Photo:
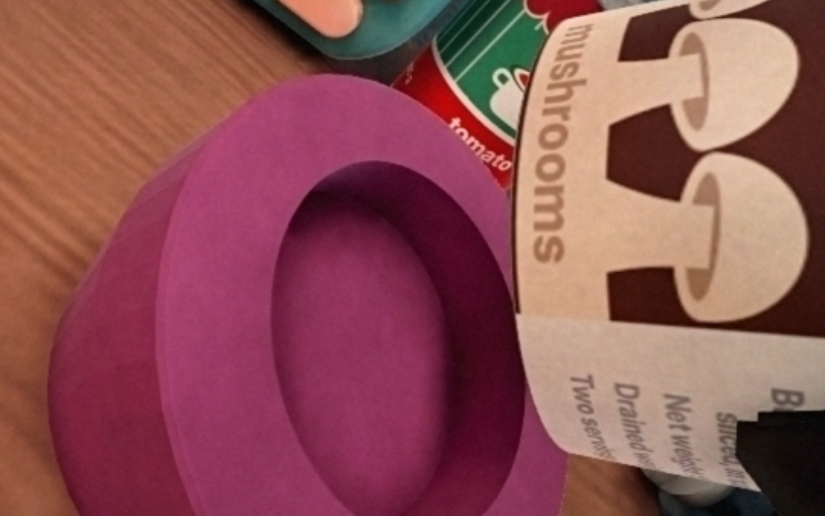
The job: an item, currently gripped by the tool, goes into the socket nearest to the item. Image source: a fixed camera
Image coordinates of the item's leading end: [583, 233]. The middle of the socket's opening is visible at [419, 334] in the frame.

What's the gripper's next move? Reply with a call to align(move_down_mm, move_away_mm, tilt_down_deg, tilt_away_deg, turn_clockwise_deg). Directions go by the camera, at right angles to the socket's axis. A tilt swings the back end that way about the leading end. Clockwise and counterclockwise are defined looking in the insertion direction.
align(9.9, -5.7, -15, -10, 0)
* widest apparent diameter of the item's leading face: 433 px
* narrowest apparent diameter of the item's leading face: 122 px
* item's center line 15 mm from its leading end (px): [691, 233]
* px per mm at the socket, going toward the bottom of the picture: 5.6
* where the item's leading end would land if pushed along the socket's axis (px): [424, 278]
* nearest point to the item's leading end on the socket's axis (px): [586, 300]
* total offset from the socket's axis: 0.0114 m
